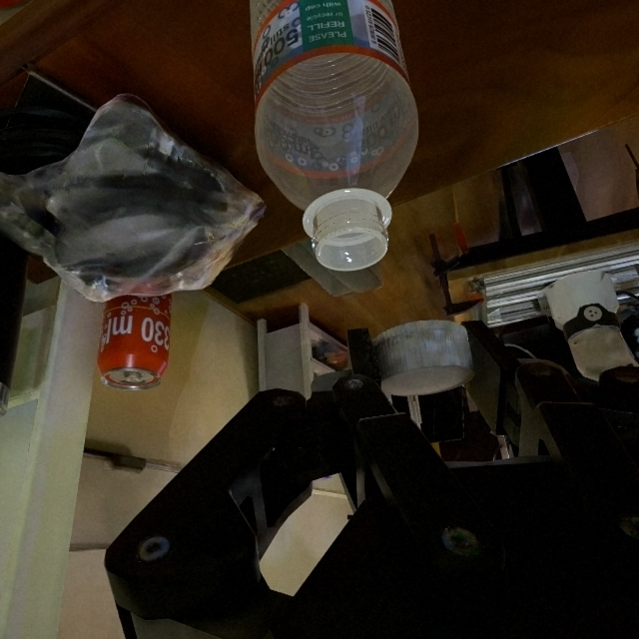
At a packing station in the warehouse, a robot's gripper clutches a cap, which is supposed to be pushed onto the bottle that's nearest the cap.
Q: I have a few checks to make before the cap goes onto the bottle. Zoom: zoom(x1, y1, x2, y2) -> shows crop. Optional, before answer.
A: zoom(300, 160, 560, 420)
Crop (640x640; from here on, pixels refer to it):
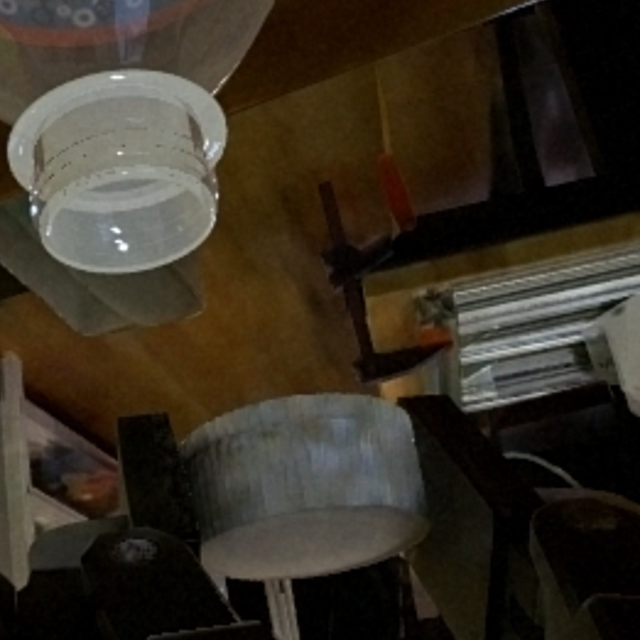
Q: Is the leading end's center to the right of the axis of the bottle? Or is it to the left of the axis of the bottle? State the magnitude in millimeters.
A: right, 17.3 mm
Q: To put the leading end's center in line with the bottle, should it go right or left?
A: left
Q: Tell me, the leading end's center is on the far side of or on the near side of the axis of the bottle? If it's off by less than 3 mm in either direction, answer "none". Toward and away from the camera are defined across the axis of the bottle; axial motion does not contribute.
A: far side
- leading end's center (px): x=291, y=440
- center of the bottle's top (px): x=128, y=227
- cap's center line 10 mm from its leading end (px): x=304, y=512
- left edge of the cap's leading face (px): x=176, y=457
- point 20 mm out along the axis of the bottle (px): x=144, y=351
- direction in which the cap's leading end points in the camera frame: [-0.08, -0.90, 0.43]
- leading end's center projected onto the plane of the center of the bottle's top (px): x=251, y=224
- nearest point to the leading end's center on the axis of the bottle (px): x=156, y=446
